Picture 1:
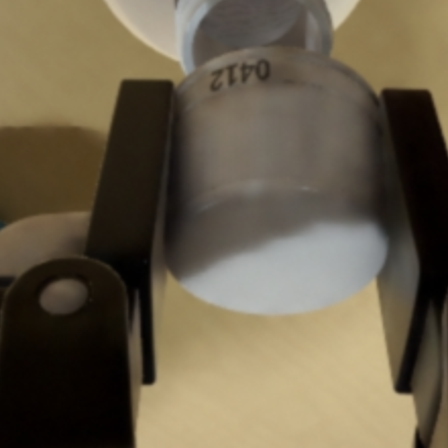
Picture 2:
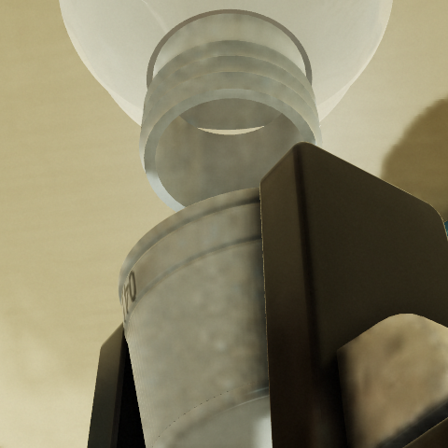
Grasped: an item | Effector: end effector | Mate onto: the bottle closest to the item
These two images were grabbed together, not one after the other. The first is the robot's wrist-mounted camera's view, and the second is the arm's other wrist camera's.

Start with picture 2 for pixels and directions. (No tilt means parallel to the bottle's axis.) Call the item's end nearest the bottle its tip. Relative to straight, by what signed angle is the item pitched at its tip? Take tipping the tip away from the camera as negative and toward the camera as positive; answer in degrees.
+12°

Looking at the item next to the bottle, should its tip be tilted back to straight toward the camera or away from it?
Its tip should be tilted back away from the camera.

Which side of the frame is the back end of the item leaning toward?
Right

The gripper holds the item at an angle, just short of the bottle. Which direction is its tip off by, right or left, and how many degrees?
Left, 9 degrees

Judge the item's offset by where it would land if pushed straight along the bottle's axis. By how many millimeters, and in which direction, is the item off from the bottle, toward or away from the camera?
1 mm away from the camera

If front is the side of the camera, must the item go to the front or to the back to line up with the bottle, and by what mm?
To the front, 1 mm.

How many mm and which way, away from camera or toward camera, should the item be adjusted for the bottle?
1 mm toward the camera.

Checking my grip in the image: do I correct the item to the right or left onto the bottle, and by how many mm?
Left, 2 mm

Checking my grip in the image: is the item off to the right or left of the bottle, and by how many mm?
Right, 2 mm

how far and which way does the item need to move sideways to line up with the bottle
2 mm left
